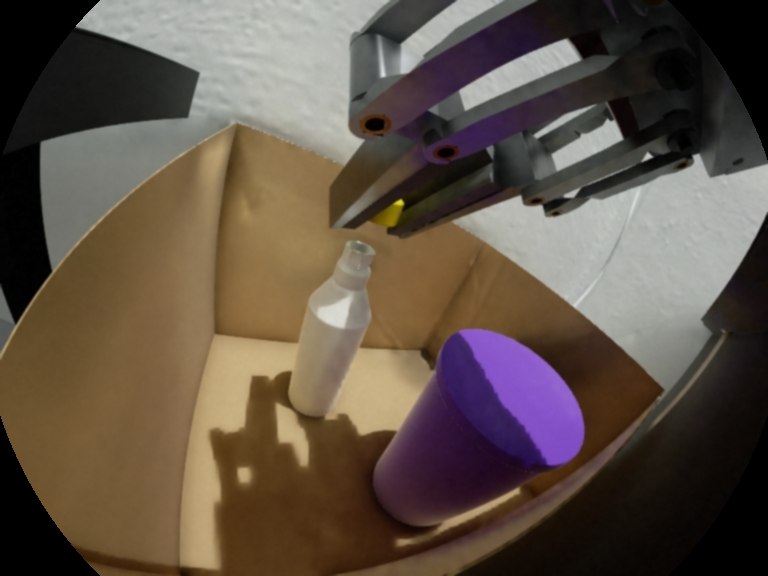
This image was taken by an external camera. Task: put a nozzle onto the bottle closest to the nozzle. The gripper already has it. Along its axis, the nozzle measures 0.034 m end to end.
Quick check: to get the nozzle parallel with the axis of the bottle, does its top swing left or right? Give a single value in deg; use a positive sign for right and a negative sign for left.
-0.4

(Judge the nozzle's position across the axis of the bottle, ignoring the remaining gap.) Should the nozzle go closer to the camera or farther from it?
Farther

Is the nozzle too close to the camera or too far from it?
Too close
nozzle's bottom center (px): [375, 218]
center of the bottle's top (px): [360, 247]
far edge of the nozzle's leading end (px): [376, 213]
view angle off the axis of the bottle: 69.1°
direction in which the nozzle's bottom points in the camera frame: [-0.35, 0.82, 0.46]
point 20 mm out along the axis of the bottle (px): [374, 210]

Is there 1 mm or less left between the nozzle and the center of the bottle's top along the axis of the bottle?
no
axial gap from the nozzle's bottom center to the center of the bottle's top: 17.5 mm
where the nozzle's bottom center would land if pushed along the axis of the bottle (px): [363, 251]
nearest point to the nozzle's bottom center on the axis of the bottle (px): [372, 214]
